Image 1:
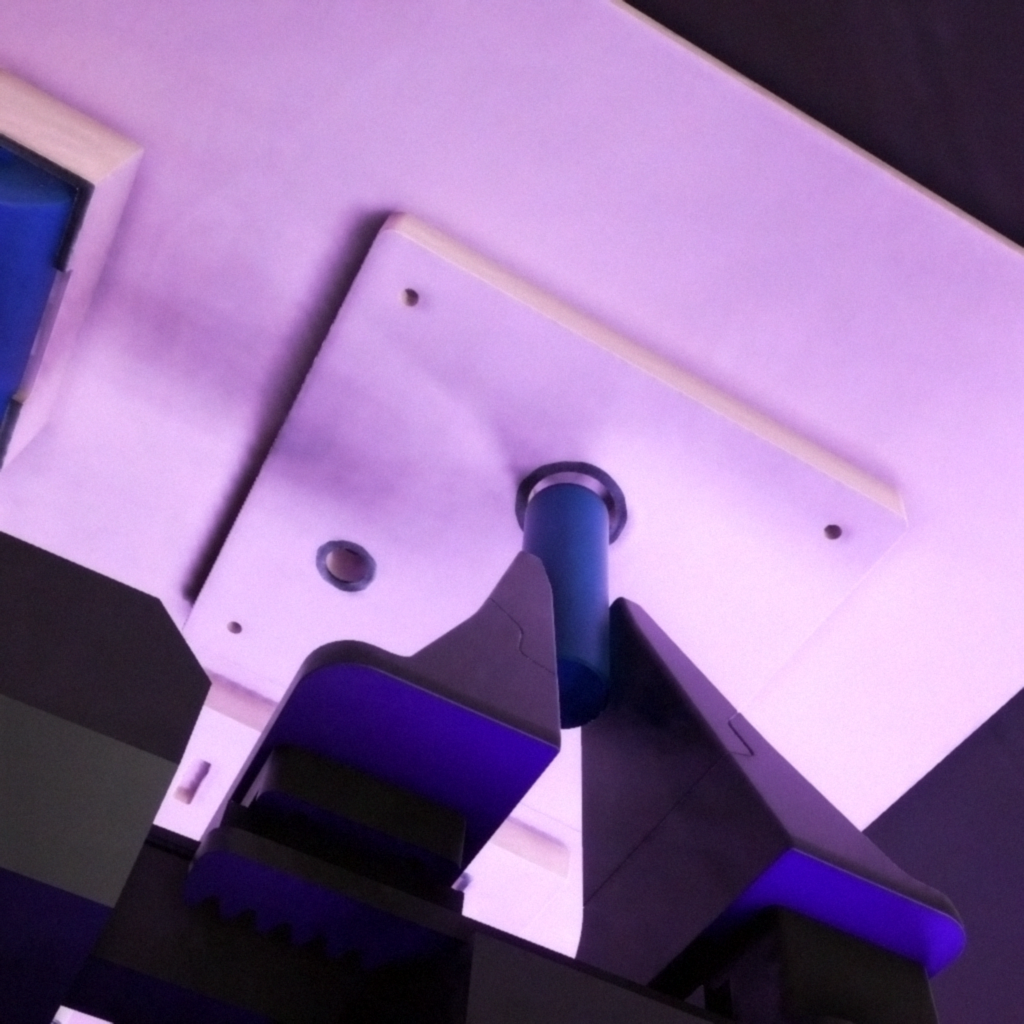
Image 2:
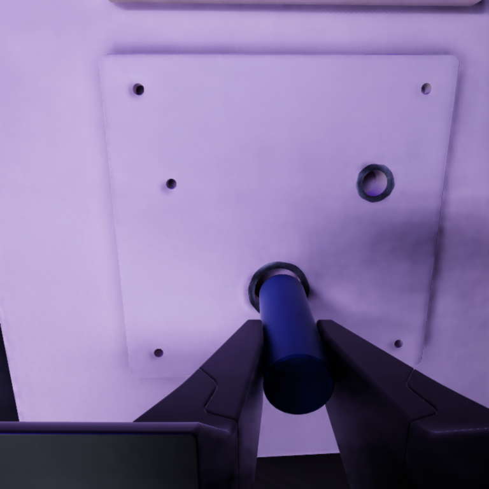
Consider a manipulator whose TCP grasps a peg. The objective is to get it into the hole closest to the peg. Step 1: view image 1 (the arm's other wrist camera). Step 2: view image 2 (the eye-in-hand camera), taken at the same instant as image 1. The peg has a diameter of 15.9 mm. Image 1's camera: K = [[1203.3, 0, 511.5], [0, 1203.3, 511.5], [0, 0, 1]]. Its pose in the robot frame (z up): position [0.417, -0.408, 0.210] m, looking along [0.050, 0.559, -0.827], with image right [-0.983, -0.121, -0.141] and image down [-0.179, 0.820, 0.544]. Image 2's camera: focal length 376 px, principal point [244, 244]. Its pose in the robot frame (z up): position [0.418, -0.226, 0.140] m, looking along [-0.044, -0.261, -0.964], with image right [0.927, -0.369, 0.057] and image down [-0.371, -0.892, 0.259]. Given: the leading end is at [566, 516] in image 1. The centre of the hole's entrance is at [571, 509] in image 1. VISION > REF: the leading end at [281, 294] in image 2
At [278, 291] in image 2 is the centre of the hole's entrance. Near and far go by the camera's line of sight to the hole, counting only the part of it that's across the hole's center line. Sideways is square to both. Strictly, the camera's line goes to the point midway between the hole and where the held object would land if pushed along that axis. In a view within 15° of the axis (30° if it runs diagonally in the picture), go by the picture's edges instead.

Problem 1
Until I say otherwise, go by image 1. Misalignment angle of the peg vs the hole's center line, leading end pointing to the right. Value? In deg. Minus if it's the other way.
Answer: -5

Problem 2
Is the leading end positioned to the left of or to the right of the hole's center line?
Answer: left

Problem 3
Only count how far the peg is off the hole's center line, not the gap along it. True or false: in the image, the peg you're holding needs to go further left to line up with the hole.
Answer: False

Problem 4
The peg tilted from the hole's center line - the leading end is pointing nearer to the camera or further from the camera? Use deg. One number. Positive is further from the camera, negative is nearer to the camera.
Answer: 0

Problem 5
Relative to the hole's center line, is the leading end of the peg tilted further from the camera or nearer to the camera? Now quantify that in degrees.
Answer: 0 deg
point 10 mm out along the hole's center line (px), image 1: [565, 539]
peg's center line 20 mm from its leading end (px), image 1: [563, 580]
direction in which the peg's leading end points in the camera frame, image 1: [0.06, -0.56, 0.83]
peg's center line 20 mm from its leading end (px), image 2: [287, 322]
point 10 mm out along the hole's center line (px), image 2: [282, 302]
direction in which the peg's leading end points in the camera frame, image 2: [0.02, -0.28, 0.96]
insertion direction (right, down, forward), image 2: [-0.06, -0.26, 0.96]
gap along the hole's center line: 3.1 mm
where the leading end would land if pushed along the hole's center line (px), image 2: [280, 291]
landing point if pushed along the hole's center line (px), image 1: [568, 507]
